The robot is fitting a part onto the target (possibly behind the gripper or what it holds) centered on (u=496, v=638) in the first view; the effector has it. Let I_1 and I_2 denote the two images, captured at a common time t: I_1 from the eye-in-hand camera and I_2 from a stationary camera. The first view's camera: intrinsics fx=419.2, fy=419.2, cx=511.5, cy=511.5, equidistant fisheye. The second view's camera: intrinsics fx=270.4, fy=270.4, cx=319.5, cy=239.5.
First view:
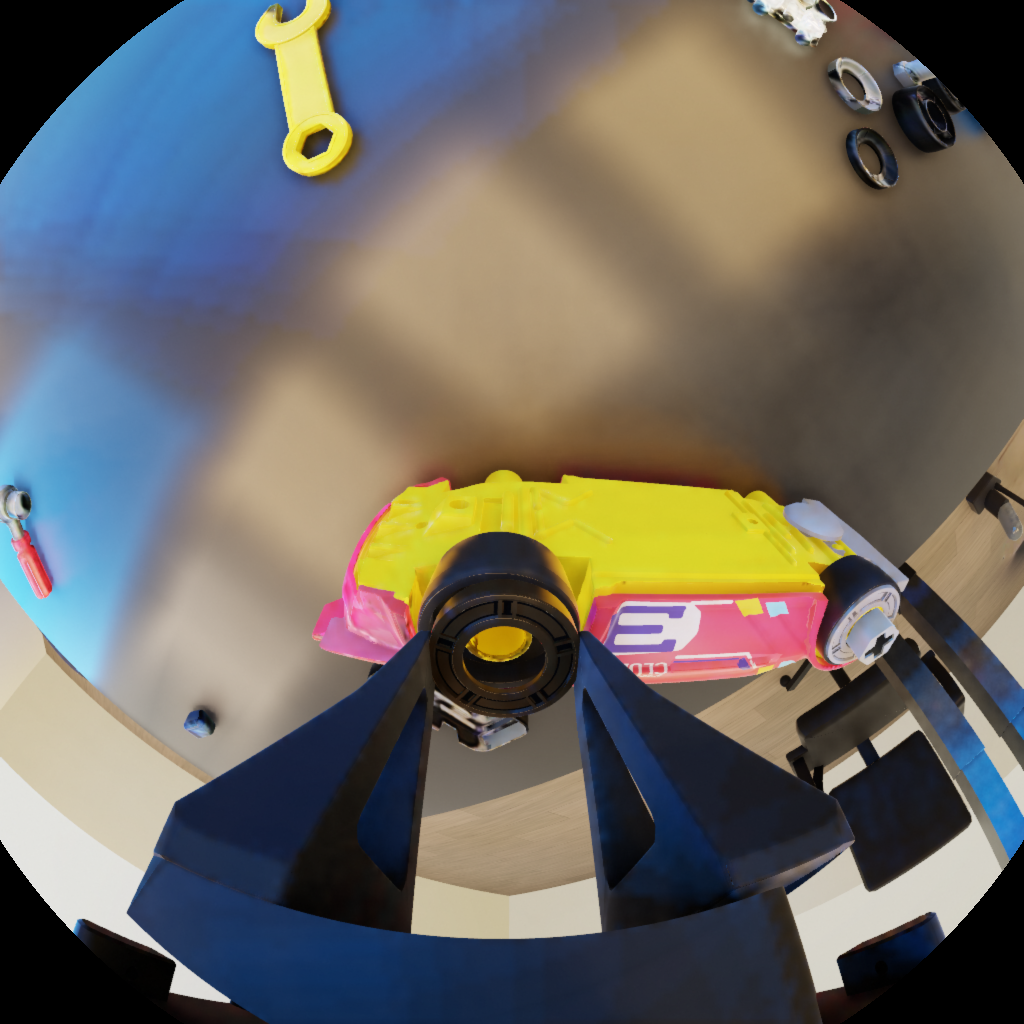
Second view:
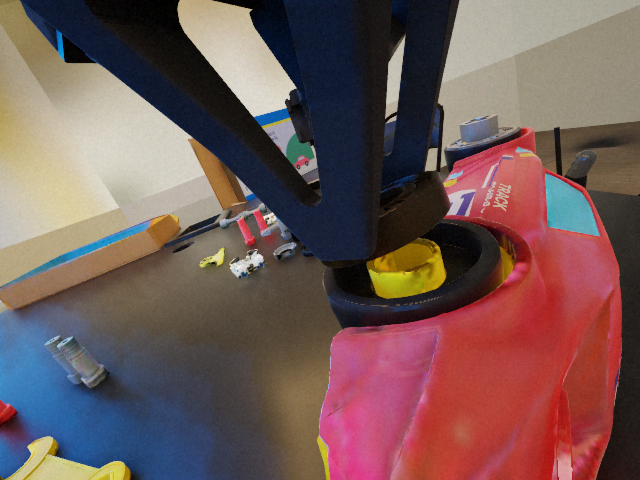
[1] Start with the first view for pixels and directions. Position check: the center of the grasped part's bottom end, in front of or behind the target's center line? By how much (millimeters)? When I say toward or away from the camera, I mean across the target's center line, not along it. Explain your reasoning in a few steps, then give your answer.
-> The first view: leading end at (504, 643), target at (496, 638)
The second view: leading end at (381, 230), target at (401, 254)
Let g be the gap along the axis, d the offset away from the first view's camera, and s the offset to the right in the first view
s ≈ 2.1 mm
In the first view it looks 1.2 mm out along the axis: 0.7 g + 0.72 d - 0.01 s = 1.2
In the second view it looks 7.9 mm out along the axis: 0.88 g - 0.2 d + 0.42 s = 7.9
Solving: g = 6.8 mm, d = -5.0 mm
Final answer: In front, 5.0 mm
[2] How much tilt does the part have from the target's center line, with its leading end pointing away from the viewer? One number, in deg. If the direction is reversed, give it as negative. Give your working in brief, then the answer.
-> If it were straight, the part would be seen about 45° from end-on
It's seen about 34° from end-on
Its rear end leans 45 - 34 = 11° toward the viewer, so its leading end points away from the viewer
Final answer: 11
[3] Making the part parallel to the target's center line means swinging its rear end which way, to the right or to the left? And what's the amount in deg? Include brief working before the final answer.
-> Leading end at (504, 643)
10 mm back along its center line: (504, 665)
If it were straight, that would be at (503, 671)
The difference has a component of 0.5 px to the right
At about 4.08 px/mm, that's 0.5 / 4.08 = 0.1 mm
Its rear end leans asin(0.1 / 10) = 1° that way, so its leading end points to the left
Final answer: Left, 1 degree
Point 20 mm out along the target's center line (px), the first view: (494, 693)
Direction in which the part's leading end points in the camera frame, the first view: [-0.02, -0.27, 0.96]
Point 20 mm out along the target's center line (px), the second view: (382, 186)
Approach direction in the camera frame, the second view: [0.34, 0.88, 0.34]
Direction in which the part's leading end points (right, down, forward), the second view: [0.48, 0.85, 0.20]
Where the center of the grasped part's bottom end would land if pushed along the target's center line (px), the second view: (387, 251)
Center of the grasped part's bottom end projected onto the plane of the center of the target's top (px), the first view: (504, 626)
